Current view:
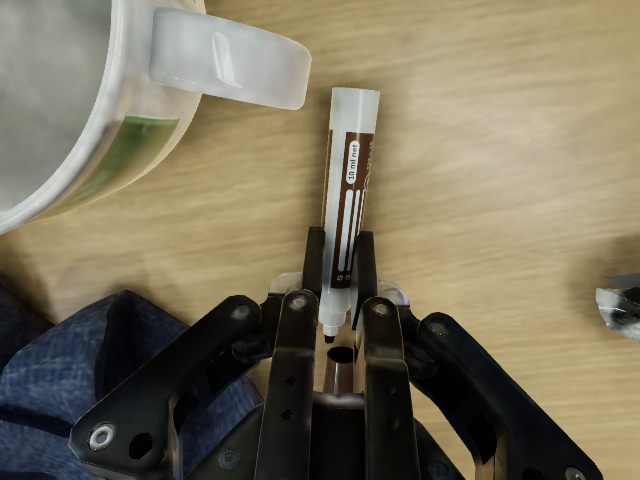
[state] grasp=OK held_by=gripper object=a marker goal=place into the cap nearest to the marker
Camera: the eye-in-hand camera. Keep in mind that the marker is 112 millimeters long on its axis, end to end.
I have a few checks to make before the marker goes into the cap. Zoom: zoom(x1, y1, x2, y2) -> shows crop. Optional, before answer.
zoom(260, 270, 370, 380)
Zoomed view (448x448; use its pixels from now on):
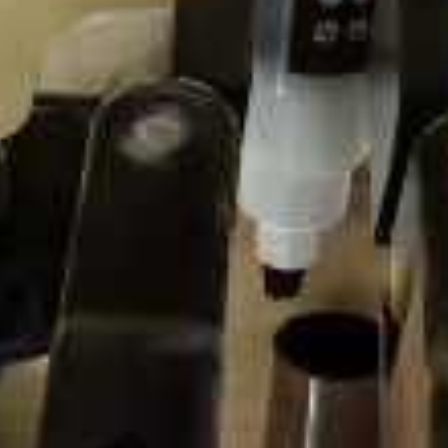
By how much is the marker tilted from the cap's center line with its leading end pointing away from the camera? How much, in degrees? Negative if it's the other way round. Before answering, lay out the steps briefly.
Leading end at (283, 302)
30 mm back along its center line: (308, 66)
If it were straight, that would be at (293, 60)
The difference has a component of 4.3 px closer to the camera
At about 3.45 px/mm, that's 4.3 / 3.45 = 1.2 mm
Its tail end leans asin(1.2 / 30) = 2° that way, so its leading end points farther from the camera
Answer: 2
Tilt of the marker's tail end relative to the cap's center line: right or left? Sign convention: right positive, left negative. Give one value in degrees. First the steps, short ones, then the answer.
Leading end at (283, 302)
30 mm back along its center line: (308, 66)
If it were straight, that would be at (293, 60)
The difference has a component of 15.7 px right
At about 9.08 px/mm, that's 15.7 / 9.08 = 1.7 mm
Its tail end leans asin(1.7 / 30) = 3° that way, so its leading end points left
Answer: 3
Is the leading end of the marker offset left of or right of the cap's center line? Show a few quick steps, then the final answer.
Leading end at (283, 302), cap at (337, 343)
Gap along the axis ≈ 4.8 mm
Pushed straight in, it lands at (281, 338)
Its miss has a component of 55.7 px left
Scale that way ≈ 8.61 px/mm
Offset = 55.7 / 8.61 = 6.5 mm
Answer: left
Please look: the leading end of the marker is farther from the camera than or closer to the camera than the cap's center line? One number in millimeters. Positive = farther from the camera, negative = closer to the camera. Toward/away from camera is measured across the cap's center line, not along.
0.3
